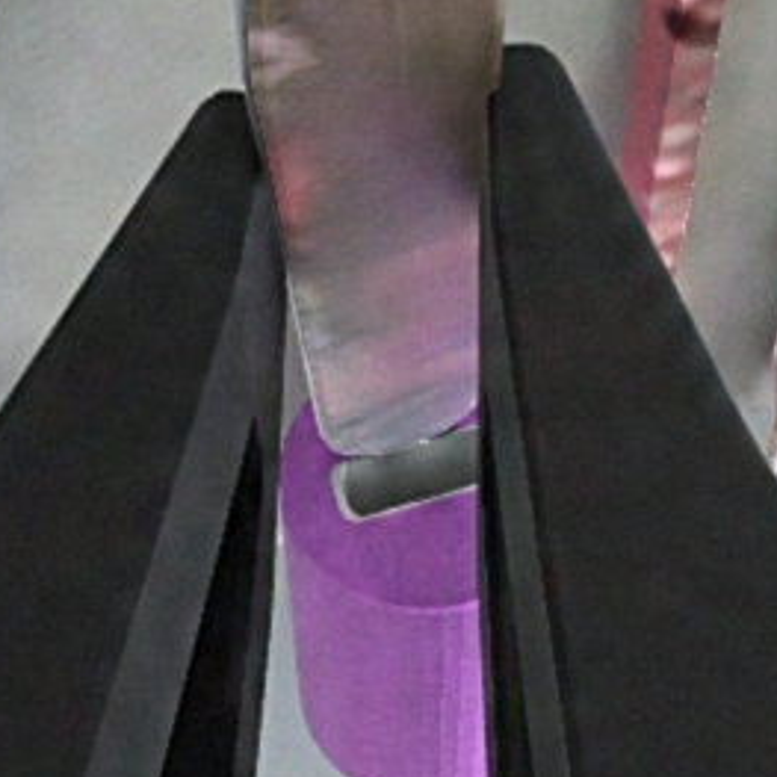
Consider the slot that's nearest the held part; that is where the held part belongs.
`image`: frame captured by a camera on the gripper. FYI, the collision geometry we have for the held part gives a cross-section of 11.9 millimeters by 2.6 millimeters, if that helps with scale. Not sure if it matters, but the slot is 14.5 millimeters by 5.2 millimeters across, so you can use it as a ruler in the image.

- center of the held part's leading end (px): (401, 433)
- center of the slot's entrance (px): (427, 469)
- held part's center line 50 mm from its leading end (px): (388, 239)
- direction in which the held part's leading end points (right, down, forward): [-0.02, 0.38, 0.92]
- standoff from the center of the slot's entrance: 12.9 mm
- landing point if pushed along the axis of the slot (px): (401, 514)
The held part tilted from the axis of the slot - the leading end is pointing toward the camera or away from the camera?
away
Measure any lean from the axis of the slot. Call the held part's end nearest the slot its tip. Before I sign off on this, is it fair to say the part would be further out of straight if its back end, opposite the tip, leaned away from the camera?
No
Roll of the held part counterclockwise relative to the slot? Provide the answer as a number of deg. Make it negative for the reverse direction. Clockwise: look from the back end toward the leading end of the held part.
0.1
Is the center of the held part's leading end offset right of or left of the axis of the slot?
left
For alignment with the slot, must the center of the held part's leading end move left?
no
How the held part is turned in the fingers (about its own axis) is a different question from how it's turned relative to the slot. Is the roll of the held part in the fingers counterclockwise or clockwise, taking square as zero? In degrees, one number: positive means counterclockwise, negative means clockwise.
18.4
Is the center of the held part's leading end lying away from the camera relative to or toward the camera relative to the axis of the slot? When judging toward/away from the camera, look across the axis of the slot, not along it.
toward
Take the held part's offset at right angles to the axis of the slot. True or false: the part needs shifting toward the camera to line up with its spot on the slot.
False
